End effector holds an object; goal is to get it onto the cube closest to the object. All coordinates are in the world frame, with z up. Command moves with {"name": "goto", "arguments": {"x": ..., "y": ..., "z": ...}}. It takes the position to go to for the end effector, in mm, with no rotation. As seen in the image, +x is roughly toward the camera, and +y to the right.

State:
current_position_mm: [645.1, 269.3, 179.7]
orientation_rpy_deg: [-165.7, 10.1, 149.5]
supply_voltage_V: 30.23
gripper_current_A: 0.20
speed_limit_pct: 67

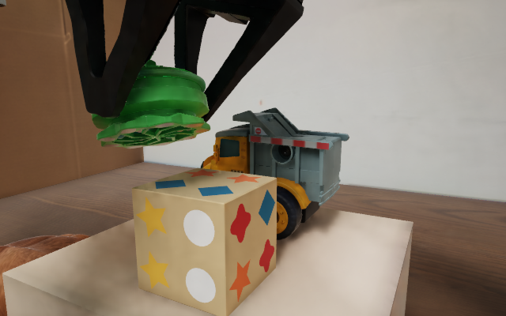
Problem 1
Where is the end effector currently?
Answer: [645.1, 269.3, 179.7]

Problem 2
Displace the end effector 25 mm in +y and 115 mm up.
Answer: {"name": "goto", "arguments": {"x": 645.1, "y": 294.3, "z": 294.7}}
